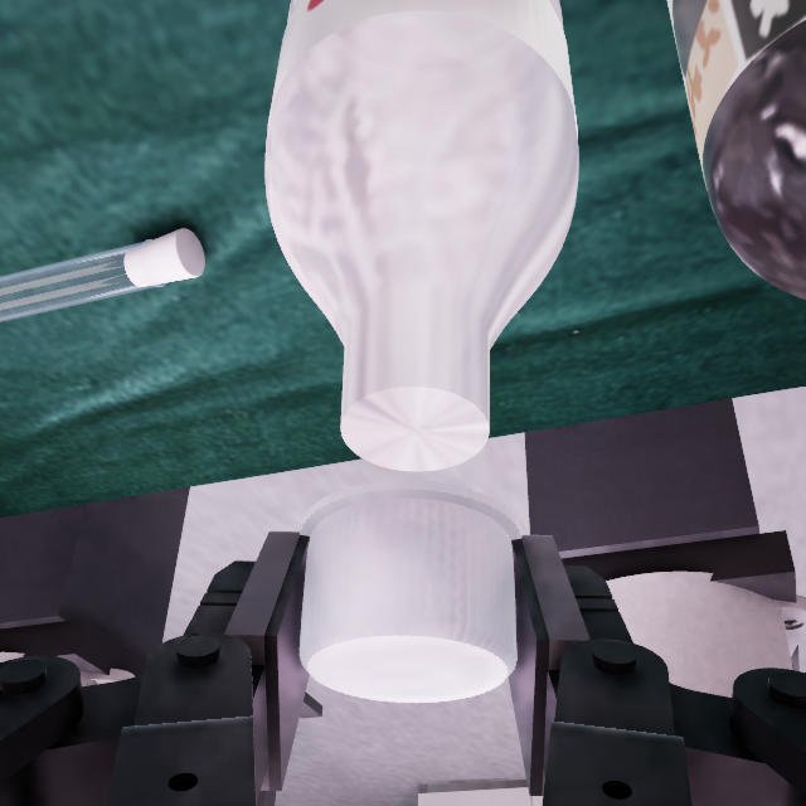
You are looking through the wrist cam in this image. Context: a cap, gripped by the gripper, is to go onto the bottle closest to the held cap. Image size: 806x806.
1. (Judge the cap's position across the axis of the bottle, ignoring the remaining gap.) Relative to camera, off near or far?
Near

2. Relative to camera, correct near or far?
Far

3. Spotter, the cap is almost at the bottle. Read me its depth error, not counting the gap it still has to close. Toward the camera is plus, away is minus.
+4.8 mm
